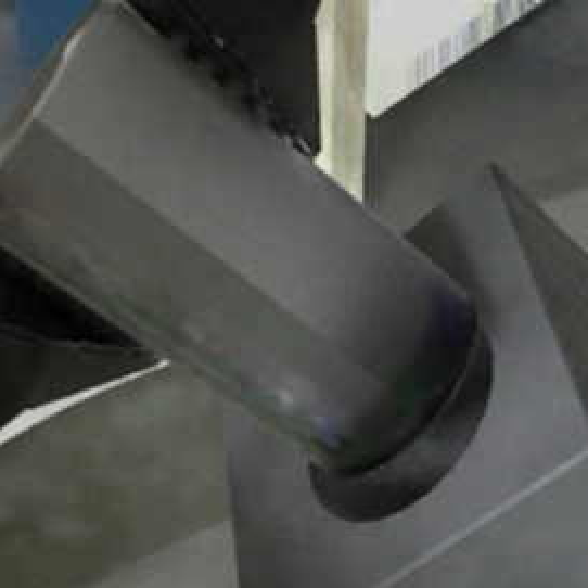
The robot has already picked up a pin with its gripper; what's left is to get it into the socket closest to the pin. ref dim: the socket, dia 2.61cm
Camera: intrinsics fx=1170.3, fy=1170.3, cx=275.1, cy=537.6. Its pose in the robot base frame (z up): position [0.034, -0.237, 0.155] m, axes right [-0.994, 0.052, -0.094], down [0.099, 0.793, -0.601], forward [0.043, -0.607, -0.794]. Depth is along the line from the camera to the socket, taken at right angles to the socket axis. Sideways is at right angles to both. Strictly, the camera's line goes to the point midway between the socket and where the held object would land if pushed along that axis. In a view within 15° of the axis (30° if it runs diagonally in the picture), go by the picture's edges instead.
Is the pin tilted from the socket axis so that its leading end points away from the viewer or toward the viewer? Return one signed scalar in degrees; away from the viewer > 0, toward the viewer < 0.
-10

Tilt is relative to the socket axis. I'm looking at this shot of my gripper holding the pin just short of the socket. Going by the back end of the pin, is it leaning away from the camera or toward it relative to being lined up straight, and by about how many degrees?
Away from the camera, 10°

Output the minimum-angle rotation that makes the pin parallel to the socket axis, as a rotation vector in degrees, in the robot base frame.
[-7, -4, 6]

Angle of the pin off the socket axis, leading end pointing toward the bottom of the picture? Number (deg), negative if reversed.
1

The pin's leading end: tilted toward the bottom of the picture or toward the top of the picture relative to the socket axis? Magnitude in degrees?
Down, 1°

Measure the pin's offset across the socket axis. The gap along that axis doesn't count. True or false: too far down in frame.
False

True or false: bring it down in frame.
True

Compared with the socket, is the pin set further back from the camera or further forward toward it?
Further forward

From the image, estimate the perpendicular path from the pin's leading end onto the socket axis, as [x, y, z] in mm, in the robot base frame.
[2.2, 0.3, -1.8]

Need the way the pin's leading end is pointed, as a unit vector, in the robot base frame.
[-0.68, 0.16, -0.71]

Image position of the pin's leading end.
(399, 386)

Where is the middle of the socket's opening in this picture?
(395, 413)

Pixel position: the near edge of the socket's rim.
(459, 461)

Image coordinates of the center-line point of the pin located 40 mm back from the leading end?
(91, 150)

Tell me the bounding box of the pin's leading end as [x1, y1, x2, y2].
[324, 292, 484, 483]

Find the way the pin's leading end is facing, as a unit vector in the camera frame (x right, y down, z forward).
[0.75, 0.49, 0.44]

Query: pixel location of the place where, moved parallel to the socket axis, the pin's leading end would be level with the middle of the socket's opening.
(414, 398)
